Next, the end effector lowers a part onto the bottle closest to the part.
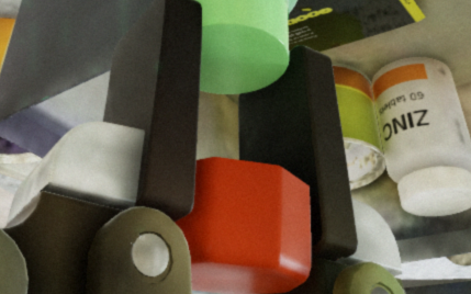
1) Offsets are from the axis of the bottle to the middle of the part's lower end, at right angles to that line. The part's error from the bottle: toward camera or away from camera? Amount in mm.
Away from camera, 2.8 mm.
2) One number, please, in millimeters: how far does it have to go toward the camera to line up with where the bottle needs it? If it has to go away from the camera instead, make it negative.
+2.8 mm
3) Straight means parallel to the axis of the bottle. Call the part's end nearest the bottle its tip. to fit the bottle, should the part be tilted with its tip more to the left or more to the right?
left
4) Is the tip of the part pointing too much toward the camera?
Yes
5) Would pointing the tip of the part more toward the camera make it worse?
Yes
